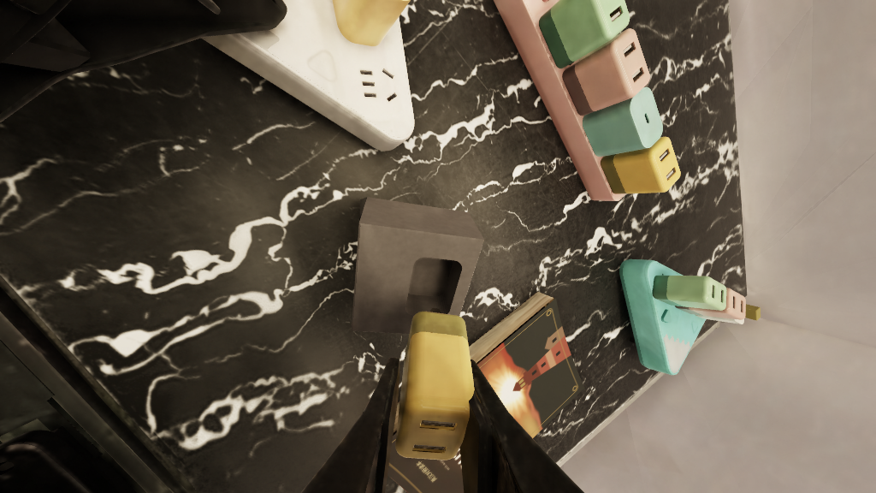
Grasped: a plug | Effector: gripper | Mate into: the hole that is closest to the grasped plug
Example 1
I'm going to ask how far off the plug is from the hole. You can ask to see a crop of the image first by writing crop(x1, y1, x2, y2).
crop(300, 170, 560, 430)
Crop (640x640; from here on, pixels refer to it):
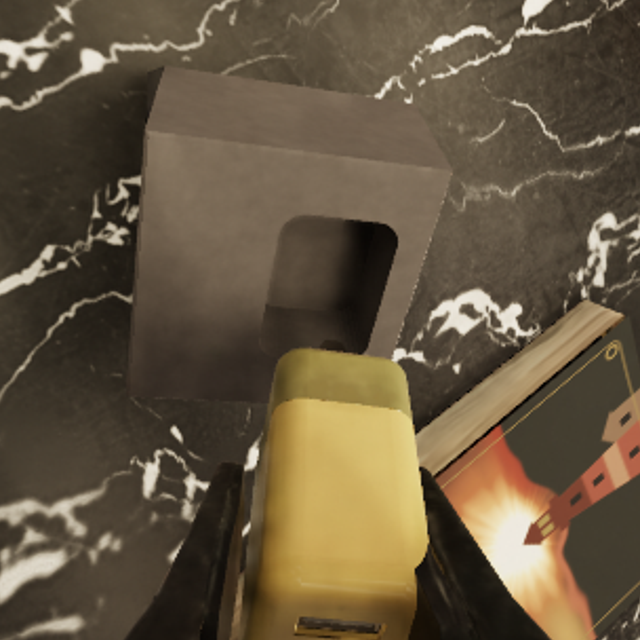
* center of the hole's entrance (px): [326, 294]
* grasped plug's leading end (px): [327, 362]
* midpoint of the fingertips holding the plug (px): [333, 455]
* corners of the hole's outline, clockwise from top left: [283, 212], [403, 225], [362, 363], [255, 356]
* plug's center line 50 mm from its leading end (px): [328, 581]
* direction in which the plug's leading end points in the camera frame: [-0.02, -0.51, 0.86]
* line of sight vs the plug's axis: 45 degrees
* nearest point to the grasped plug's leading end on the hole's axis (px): [330, 318]
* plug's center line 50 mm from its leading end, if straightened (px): [359, 576]
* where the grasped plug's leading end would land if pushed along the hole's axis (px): [323, 337]
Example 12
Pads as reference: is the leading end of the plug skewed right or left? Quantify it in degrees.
0 degrees
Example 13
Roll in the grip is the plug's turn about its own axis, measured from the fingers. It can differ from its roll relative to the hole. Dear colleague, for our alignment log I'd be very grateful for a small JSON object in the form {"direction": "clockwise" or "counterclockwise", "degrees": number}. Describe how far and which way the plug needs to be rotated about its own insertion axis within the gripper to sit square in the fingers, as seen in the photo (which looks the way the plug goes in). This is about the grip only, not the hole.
{"direction": "counterclockwise", "degrees": 6}
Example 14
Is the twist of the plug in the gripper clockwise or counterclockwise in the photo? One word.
clockwise
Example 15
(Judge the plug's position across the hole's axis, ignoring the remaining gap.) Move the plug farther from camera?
No
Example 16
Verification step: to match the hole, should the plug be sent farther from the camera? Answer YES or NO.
NO
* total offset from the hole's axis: 13 mm
